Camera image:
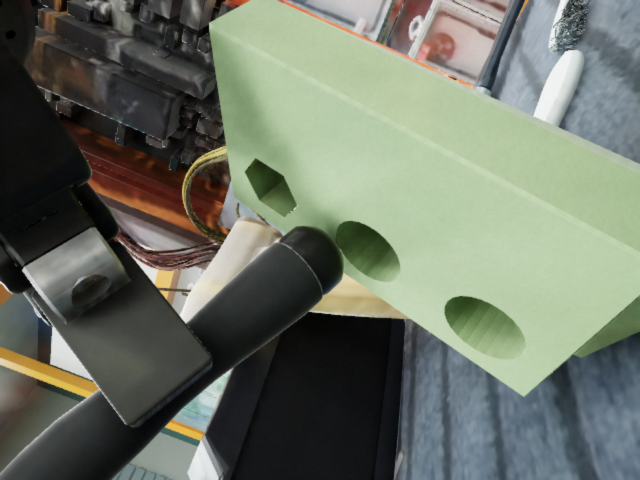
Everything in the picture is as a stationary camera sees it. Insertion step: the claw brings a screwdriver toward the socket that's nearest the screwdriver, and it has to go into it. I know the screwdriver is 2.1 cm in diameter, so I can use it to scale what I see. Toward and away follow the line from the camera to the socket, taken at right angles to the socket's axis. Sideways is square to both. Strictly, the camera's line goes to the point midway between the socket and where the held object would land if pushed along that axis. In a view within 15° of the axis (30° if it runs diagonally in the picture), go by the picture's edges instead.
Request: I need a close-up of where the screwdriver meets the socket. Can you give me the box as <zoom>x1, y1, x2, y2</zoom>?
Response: <zoom>140, 130, 430, 420</zoom>
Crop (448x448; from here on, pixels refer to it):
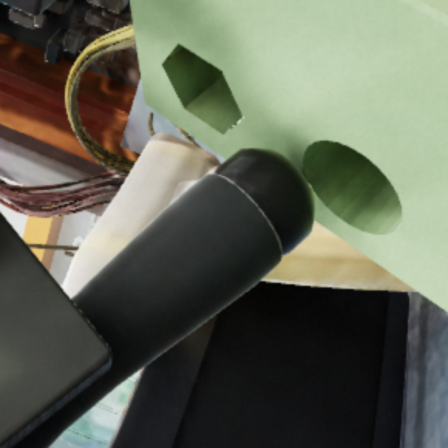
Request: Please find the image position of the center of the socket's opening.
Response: x=350, y=188
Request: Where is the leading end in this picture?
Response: x=291, y=177
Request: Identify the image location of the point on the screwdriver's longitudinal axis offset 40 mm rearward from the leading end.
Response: x=126, y=315
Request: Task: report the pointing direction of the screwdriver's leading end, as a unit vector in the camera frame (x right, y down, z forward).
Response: [0.71, -0.58, 0.41]
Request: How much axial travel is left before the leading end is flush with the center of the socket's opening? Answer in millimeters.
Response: 3.3 mm
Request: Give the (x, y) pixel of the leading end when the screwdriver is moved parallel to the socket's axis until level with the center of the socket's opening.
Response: x=302, y=167
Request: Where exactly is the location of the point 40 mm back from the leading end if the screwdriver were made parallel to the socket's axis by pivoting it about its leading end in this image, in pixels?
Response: x=142, y=327
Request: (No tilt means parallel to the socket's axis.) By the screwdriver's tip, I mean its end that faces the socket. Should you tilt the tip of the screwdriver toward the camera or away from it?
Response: away
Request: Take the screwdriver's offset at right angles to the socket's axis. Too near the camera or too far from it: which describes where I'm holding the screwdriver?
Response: Too far from it.
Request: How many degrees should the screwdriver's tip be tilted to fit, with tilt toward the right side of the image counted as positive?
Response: -5°
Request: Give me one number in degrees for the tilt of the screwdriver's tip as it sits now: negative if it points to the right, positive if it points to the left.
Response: -5°
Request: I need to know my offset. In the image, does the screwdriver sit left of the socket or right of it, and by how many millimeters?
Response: Left of it, 9.4 mm
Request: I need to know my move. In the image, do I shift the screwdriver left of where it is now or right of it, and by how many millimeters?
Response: Right of it, 9.4 mm
